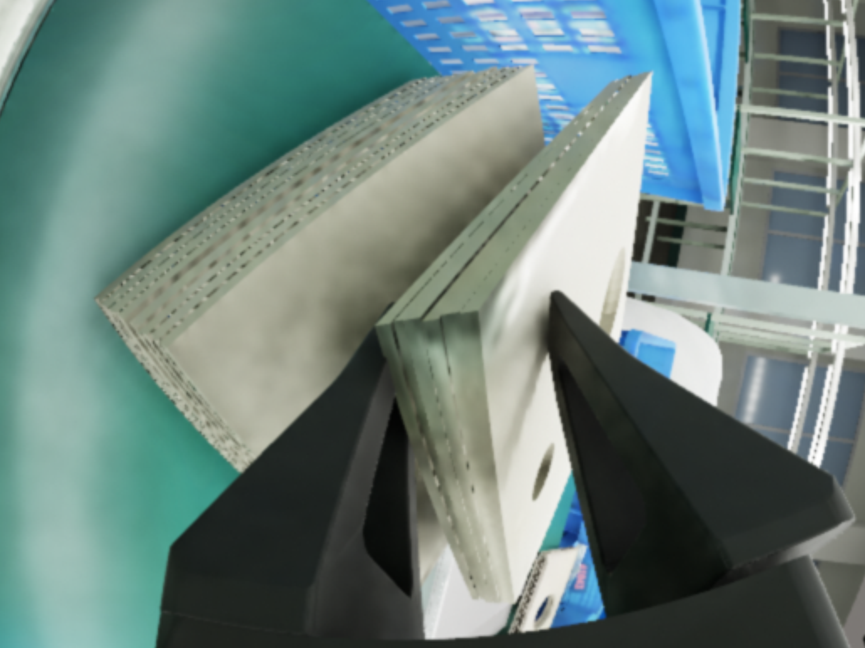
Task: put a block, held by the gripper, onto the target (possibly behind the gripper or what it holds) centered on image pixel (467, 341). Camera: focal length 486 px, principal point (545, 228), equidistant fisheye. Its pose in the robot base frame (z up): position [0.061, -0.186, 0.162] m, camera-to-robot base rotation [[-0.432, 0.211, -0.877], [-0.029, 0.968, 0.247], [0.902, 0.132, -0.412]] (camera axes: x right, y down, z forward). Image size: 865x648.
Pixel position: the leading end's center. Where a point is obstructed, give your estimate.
(545, 338)

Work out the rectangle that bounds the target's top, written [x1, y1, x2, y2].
[165, 63, 572, 593]

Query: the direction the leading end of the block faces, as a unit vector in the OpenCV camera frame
[-0.94, -0.19, 0.28]

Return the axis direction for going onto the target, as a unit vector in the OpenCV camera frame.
[-0.90, -0.13, 0.41]

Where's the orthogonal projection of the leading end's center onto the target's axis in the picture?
(524, 357)

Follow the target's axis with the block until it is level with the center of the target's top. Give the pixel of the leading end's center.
(490, 324)

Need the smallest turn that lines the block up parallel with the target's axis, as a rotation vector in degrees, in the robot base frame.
[5, 7, 0]

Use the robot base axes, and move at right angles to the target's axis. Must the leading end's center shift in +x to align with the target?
Yes

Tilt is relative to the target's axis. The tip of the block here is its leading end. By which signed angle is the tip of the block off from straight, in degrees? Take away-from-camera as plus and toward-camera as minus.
-8°

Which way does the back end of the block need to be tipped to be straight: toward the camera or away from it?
The back end needs to be tipped toward the camera.

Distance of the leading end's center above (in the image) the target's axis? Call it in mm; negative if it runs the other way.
9.2

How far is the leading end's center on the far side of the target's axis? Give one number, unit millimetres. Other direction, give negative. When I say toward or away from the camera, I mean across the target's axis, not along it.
14.7

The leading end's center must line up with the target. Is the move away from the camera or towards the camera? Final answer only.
Towards

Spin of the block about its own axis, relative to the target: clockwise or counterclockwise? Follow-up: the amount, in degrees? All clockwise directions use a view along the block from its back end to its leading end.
5° clockwise
